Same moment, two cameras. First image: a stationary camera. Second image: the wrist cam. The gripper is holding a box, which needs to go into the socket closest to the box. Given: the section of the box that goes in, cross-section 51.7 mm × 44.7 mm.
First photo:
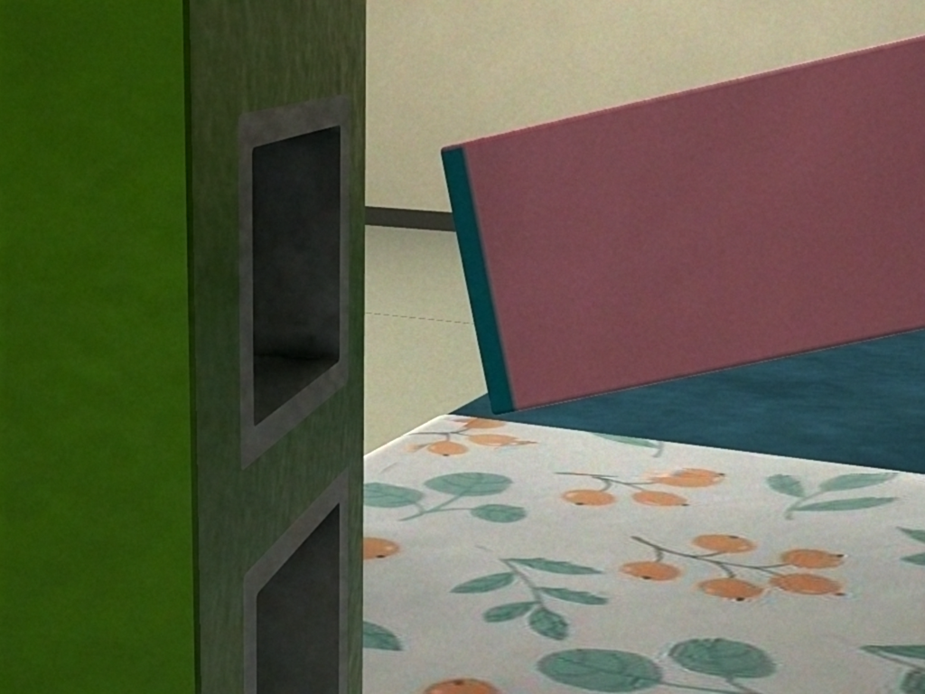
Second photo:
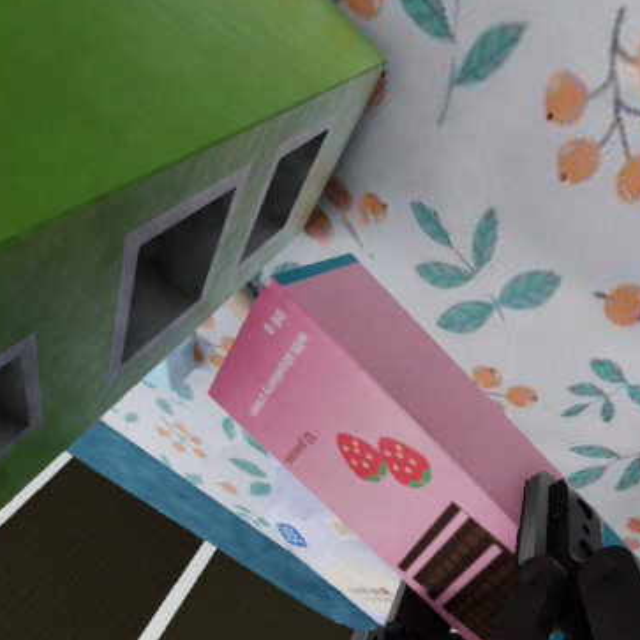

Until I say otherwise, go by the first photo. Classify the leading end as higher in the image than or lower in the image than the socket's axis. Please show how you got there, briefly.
Leading end at [489, 279], socket at [300, 264]
Gap along the axis ≈ 32.0 mm
Pushed straight in, it lands at [315, 271]
Its miss has a component of 5.5 px toward the bottom of the picture
Scale that way ≈ 5.63 px/mm
Offset = 5.5 / 5.63 = 1.0 mm
Answer: Lower
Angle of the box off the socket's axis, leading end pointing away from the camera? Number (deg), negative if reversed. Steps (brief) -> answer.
If it were straight, the box would be seen about 80° from end-on
It's seen about 80° from end-on
Its rear end leans 80 - 80 = 0°
Answer: 0
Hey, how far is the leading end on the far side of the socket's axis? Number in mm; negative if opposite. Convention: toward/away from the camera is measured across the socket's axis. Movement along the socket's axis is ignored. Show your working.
The first photo: leading end at [489, 279], socket at [300, 264]
The second photo: leading end at [277, 321], socket at [176, 279]
Let g be the gap along the axis, d the offset away from the first photo's camera, and s the offset downward in the first photo
s ≈ 1.0 mm
In the first photo it looks 33.4 mm out along the axis: 0.96 g + 0.29 d = 33.4
In the second photo it looks -8.3 mm across the axis (down is positive): -0.79 d - 0.61 s = -8.3
Solving: g = 31.9 mm, d = 9.7 mm
Answer: 9.7
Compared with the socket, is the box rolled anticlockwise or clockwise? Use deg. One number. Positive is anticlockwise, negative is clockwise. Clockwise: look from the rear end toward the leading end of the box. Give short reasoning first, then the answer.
Across its leading end, its midline runs from [463, 156] to [515, 403]
Matched to the socket, that would run from [460, 156] to [518, 400]
So it's rolled about 8° clockwise
Answer: -8
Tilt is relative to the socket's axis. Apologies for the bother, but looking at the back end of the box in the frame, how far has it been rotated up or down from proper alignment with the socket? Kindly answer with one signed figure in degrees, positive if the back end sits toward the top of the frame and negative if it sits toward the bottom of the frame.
+15°
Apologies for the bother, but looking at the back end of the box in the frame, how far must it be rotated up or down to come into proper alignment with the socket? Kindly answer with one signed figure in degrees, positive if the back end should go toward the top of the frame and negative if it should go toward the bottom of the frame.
-15°
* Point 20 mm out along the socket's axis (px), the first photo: [411, 270]
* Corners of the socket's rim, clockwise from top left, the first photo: [251, 146], [340, 124], [339, 360], [253, 427]
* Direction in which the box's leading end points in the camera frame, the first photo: [-0.96, 0.20, 0.19]
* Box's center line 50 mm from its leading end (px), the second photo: [384, 429]
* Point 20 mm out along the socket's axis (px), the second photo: [233, 319]
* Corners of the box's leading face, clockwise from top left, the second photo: [265, 271], [350, 250], [285, 352], [203, 393]
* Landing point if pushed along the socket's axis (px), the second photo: [187, 253]
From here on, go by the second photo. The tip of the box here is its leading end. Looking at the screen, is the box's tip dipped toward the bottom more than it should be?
No
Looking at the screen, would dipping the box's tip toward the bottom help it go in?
Yes
